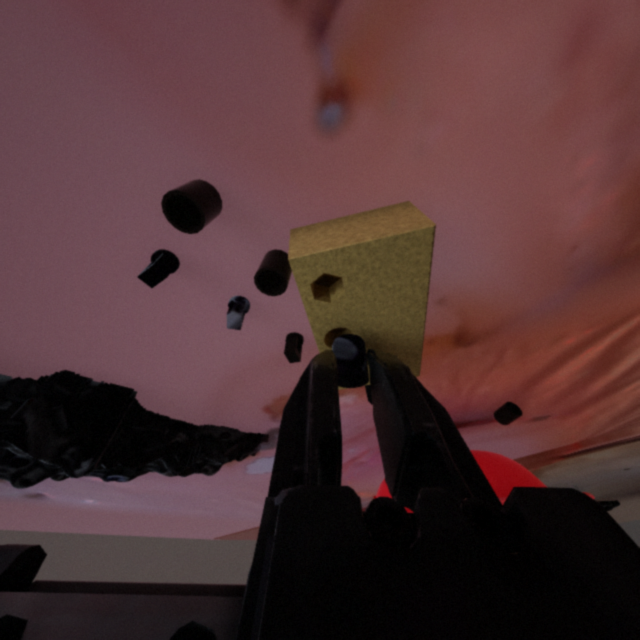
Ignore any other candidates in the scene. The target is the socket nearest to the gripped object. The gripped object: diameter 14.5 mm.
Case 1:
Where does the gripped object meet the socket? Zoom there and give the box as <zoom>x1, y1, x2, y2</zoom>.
<zoom>310, 280, 420, 390</zoom>
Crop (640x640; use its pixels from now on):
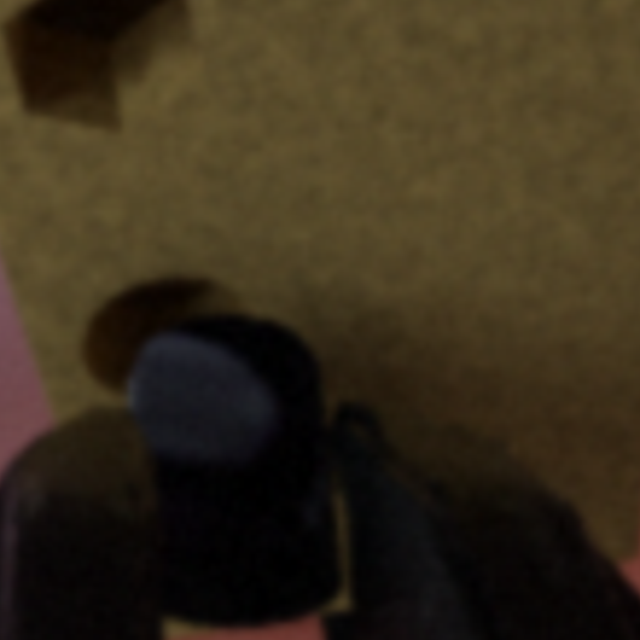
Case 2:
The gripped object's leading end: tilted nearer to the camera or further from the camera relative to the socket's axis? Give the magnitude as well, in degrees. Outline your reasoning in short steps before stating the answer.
If it were straight, the gripped object would be seen about 47° from end-on
It's seen about 56° from end-on
Its back end leans 56 - 47 = 9° further from the camera, so its leading end points nearer to the camera
Final answer: 9° nearer
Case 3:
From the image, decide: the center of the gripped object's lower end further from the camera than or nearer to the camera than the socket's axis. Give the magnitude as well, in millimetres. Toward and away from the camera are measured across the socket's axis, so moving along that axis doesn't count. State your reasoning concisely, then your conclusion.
Leading end at (223, 348), socket at (172, 342)
Gap along the axis ≈ 6.4 mm
Pushed straight in, it lands at (212, 291)
Its miss has a component of 43.2 px nearer to the camera
Scale that way ≈ 8.41 px/mm
Offset = 43.2 / 8.41 = 5.1 mm
Final answer: 5.1 mm nearer
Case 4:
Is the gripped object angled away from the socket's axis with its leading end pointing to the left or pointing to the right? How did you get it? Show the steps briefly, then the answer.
Leading end at (223, 348)
20 mm back along its center line: (237, 585)
If it were straight, that would be at (266, 560)
The difference has a component of 32.7 px to the left
At about 14.6 px/mm, that's 32.7 / 14.6 = 2.2 mm
Its back end leans asin(2.2 / 20) = 6° that way, so its leading end points to the right
Final answer: Right
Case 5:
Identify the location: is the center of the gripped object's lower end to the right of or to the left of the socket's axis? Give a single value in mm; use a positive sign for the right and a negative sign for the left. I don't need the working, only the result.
4.0
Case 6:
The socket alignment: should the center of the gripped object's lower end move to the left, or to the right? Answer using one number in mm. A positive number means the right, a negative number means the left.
-4.0
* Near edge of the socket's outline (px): (159, 277)
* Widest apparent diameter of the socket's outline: 182 px
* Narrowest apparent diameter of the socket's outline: 124 px
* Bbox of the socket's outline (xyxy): [81, 276, 263, 403]
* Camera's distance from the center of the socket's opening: 12.0 cm
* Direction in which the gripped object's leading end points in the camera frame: [0.03, -0.78, 0.63]
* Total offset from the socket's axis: 6.5 mm
